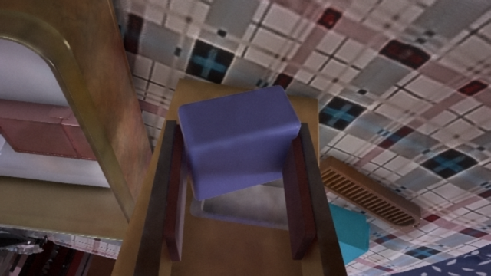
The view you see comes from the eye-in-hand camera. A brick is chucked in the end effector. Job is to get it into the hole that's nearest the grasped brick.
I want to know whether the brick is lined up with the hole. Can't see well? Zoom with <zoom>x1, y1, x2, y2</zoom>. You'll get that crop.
<zoom>100, 6, 370, 276</zoom>
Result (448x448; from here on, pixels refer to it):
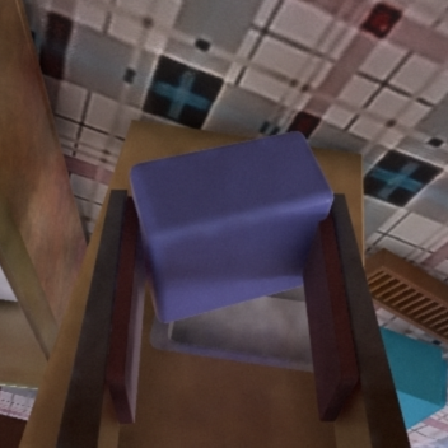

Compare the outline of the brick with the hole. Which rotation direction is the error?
Counterclockwise

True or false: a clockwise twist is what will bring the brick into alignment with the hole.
True

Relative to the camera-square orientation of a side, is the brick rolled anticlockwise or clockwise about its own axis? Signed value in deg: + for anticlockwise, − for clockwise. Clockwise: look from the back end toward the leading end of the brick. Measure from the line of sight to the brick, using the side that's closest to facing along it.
23

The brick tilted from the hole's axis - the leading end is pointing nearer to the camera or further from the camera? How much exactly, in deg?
3° further

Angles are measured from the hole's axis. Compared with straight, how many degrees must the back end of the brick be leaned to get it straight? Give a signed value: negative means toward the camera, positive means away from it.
+3°

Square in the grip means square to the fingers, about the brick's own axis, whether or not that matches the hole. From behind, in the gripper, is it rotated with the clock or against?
against

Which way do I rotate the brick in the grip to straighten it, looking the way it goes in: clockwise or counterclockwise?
clockwise
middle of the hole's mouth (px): (252, 312)
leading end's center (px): (223, 273)
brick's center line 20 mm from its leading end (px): (228, 231)
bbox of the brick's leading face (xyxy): [141, 226, 306, 327]
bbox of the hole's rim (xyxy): [165, 264, 330, 365]
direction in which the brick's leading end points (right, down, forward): [-0.07, 0.56, 0.82]
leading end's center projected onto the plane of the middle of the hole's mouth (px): (219, 307)
